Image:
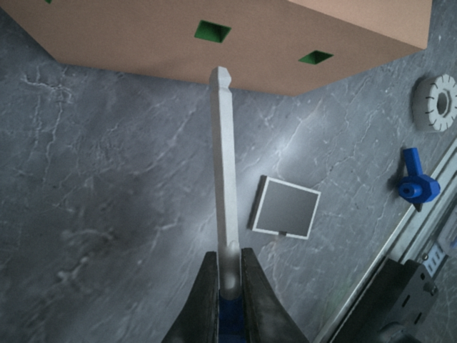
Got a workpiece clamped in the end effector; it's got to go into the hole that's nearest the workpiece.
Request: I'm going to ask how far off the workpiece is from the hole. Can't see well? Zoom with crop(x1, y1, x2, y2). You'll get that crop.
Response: crop(150, 0, 310, 160)
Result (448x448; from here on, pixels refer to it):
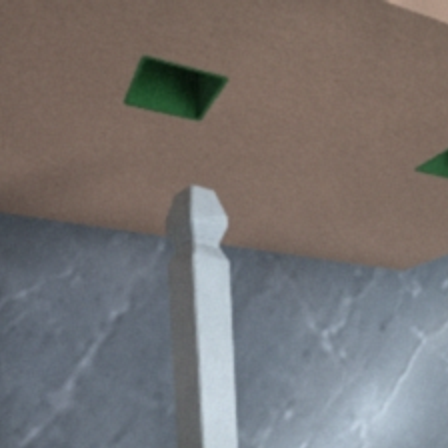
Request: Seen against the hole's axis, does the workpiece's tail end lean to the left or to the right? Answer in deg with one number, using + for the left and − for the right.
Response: -4
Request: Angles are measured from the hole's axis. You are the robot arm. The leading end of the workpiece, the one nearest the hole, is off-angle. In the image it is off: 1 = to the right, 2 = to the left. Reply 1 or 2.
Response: 2
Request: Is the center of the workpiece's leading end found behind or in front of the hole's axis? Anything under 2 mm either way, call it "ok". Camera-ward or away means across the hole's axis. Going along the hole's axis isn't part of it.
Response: Behind
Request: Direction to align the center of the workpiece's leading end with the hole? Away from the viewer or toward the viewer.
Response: Toward
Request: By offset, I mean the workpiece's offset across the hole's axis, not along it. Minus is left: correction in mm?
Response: -3.1 mm
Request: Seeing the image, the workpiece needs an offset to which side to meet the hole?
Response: The left
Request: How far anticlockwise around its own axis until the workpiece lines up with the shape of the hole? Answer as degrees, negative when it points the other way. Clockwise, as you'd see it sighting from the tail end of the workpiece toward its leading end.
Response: 18
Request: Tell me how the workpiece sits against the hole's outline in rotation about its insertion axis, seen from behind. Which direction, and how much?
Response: Clockwise, 18 degrees
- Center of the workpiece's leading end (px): (194, 191)
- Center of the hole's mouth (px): (174, 91)
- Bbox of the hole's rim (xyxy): [127, 58, 224, 119]
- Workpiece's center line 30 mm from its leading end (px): (204, 392)
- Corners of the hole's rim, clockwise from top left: (145, 58), (224, 79), (197, 119), (127, 102)
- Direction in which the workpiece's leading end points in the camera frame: [-0.05, -0.99, -0.10]
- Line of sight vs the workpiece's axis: 68°
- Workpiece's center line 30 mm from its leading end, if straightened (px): (191, 392)
